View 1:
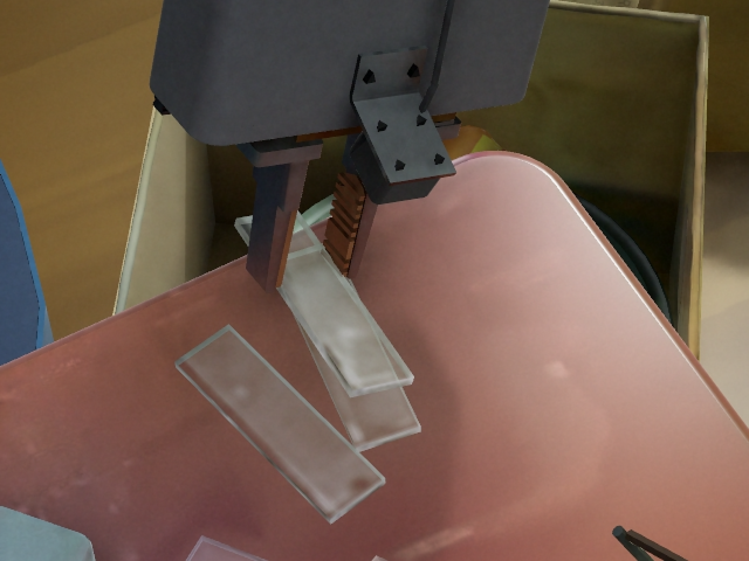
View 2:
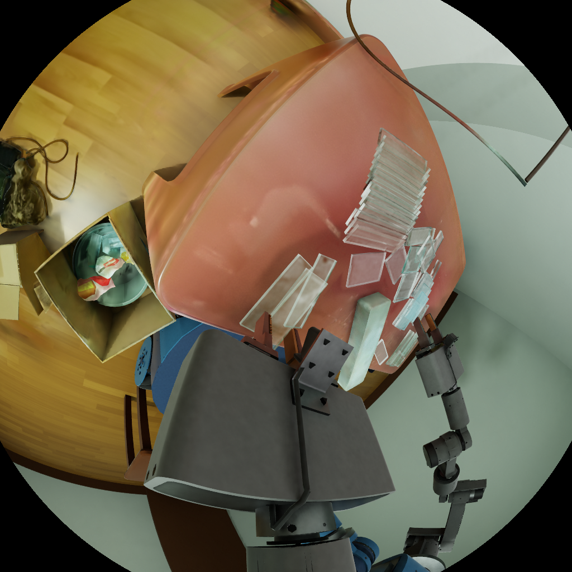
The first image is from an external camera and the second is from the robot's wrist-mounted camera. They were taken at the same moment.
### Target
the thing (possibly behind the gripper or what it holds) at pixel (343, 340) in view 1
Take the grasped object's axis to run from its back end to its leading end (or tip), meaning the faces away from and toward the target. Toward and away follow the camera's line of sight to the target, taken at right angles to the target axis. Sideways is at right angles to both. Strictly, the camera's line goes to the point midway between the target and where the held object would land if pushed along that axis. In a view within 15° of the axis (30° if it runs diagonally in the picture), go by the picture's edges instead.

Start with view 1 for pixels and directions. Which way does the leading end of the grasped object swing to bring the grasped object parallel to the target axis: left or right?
Right
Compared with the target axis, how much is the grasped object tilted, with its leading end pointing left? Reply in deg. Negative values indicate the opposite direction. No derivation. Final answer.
17.0
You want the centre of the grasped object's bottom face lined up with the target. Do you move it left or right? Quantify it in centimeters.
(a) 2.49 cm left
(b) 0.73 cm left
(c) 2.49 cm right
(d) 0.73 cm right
d
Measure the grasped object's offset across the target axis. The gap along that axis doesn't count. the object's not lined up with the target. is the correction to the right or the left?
to the right
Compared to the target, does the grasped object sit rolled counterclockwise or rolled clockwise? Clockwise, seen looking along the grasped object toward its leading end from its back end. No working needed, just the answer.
Counterclockwise
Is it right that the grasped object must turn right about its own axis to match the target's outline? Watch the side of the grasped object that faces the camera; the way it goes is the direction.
No
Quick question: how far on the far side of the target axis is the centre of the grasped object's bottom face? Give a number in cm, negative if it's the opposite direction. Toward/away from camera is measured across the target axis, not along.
0.33
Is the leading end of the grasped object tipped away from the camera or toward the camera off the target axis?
Toward
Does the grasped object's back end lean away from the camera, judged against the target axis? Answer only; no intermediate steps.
Yes
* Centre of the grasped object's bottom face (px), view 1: [321, 303]
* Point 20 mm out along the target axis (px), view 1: [341, 309]
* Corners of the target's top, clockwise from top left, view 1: [269, 259], [333, 239], [421, 426], [355, 448]
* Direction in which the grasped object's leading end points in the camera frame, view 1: [-0.25, 0.73, 0.64]
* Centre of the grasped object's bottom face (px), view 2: [286, 313]
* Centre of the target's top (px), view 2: [277, 296]
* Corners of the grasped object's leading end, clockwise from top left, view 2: [306, 267], [326, 282], [270, 353], [249, 342]
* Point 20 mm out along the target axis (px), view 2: [286, 306]
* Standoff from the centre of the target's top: 2.02 cm
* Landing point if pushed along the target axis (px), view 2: [277, 303]
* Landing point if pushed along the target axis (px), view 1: [323, 335]
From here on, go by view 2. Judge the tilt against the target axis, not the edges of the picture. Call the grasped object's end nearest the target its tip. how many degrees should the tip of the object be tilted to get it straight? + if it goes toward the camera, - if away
+18.4°
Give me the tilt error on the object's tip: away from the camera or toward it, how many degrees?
Away from the camera, 18.4°
